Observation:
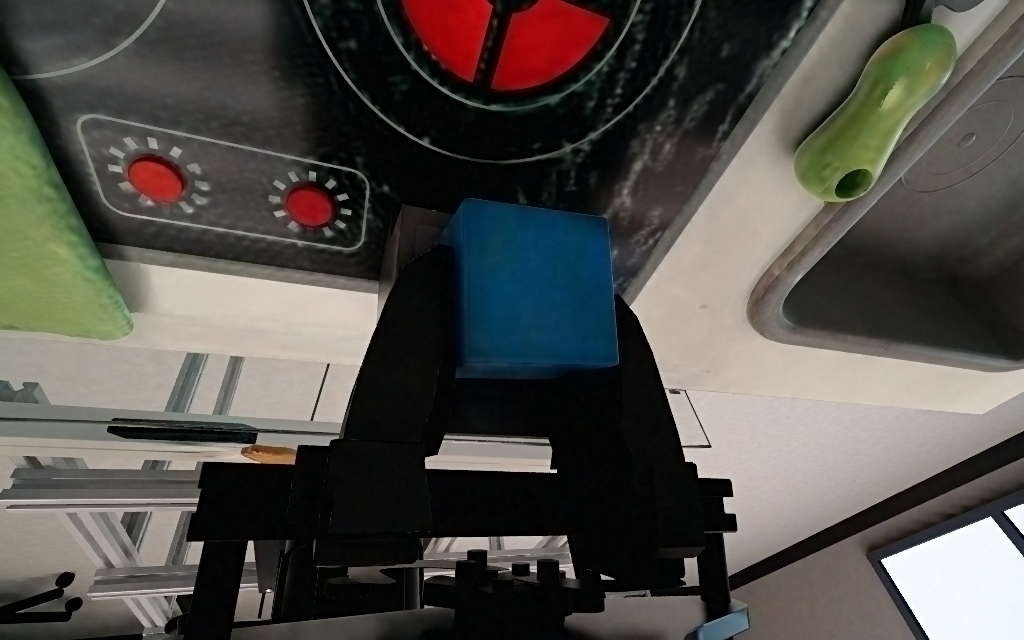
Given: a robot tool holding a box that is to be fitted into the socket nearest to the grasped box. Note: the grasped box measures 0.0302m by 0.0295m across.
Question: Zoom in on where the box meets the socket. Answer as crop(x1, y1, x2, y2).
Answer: crop(260, 140, 550, 430)
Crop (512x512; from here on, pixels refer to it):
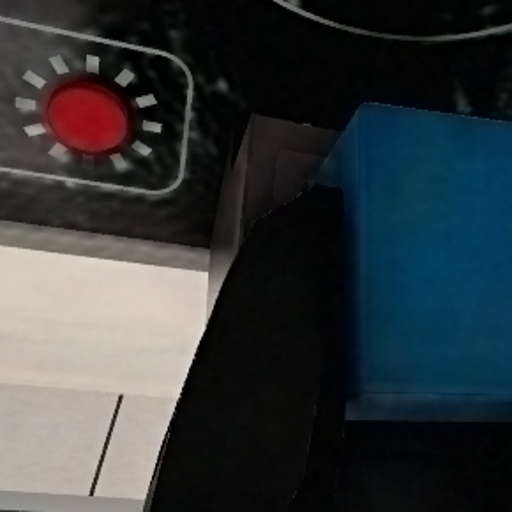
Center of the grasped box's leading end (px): (408, 312)
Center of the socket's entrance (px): (410, 307)
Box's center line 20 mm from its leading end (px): (464, 276)
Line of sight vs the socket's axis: 23°
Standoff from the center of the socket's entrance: 2 mm
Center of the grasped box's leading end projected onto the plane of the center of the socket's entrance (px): (403, 316)
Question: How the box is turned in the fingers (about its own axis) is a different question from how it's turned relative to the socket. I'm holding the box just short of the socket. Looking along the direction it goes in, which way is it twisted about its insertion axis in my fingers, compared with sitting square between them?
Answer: Counterclockwise
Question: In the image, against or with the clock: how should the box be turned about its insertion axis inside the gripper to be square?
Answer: with the clock
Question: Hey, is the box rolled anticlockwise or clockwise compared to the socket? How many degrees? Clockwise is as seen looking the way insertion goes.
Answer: 4° anticlockwise
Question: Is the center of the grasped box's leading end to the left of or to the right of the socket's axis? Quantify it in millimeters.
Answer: 1 mm left
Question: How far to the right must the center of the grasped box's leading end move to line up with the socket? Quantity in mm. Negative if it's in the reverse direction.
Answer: 1
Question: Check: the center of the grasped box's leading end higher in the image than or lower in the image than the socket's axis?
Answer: Lower
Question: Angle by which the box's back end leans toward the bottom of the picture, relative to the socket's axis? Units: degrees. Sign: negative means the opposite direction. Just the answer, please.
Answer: 0
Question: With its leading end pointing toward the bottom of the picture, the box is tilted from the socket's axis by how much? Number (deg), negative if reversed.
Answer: 0
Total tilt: 0°
